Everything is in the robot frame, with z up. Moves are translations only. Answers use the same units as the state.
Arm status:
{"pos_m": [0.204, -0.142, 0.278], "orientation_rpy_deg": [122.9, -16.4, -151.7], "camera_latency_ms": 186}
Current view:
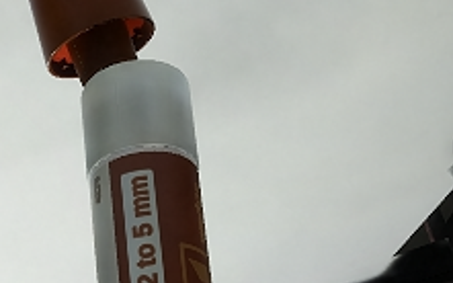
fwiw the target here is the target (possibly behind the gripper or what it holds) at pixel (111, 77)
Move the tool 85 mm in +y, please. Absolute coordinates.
[0.204, -0.057, 0.278]

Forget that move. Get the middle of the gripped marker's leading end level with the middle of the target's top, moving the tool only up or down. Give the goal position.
[0.204, -0.142, 0.274]
